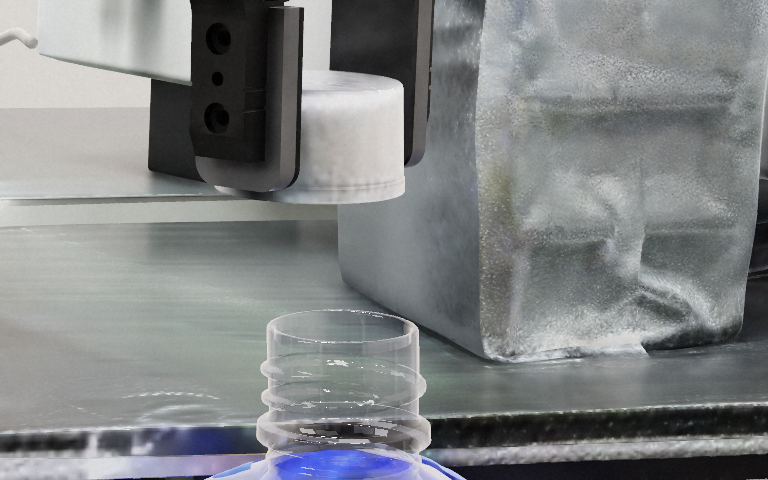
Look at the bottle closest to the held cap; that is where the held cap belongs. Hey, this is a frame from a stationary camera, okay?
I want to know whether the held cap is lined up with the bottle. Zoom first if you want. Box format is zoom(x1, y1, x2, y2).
zoom(70, 20, 500, 450)
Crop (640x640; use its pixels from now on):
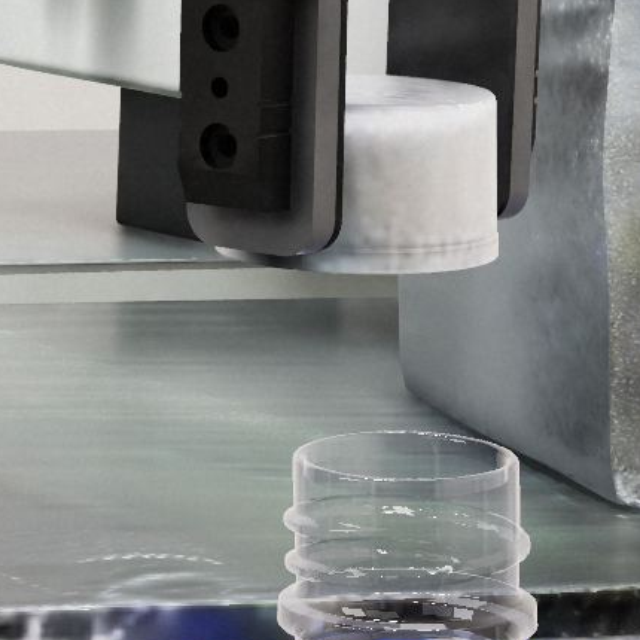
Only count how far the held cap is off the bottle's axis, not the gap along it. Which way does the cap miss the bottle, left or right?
left
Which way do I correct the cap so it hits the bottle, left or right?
right
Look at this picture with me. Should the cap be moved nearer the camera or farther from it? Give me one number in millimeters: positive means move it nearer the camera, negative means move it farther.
-13 mm
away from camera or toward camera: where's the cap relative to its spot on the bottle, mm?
toward camera, 13 mm
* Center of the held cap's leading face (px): (356, 251)
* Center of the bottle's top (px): (407, 453)
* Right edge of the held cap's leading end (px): (498, 255)
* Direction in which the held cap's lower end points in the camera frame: [-0.03, 0.98, 0.18]
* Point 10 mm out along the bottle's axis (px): (409, 387)
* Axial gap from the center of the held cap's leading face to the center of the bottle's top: 32 mm
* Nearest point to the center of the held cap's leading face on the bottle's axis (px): (415, 239)
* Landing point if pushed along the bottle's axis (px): (348, 470)
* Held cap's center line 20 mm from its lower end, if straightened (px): (361, 112)
